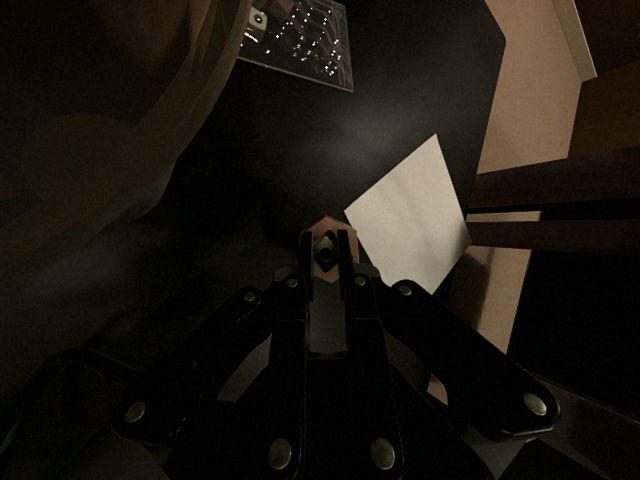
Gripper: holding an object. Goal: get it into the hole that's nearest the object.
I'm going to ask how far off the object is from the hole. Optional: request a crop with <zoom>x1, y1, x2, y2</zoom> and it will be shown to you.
<zoom>270, 210, 370, 310</zoom>
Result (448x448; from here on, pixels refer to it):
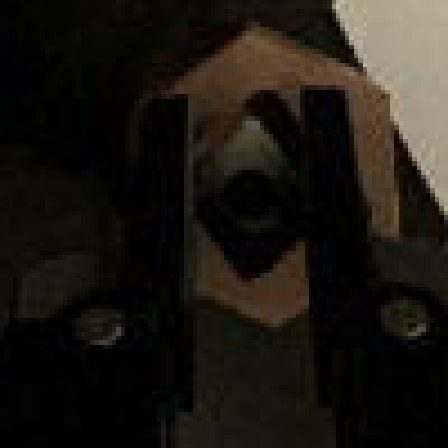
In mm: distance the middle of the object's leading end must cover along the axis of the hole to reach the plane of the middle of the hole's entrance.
Unclear when looking along the axis: probably 0 to 10 mm. A look from the side would settle it.
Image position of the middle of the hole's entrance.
x=262, y=182
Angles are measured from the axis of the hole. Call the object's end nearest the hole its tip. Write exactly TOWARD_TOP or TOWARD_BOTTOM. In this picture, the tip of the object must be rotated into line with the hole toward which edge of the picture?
TOWARD_TOP
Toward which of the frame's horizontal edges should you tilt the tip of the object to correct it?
Toward the top edge
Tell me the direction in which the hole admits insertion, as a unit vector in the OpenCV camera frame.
[0.03, -0.16, 0.99]
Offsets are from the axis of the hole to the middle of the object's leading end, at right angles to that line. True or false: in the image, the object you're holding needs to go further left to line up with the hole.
False
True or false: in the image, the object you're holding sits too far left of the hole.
True
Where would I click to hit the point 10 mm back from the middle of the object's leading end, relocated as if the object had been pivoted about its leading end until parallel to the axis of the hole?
x=249, y=205
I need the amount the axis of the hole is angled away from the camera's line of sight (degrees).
12
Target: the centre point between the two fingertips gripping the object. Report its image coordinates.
x=246, y=142
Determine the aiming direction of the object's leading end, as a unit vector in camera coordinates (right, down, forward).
[0.03, -0.04, 1.00]
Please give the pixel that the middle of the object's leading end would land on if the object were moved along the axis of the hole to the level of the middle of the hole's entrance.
x=249, y=185
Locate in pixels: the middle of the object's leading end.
x=249, y=190
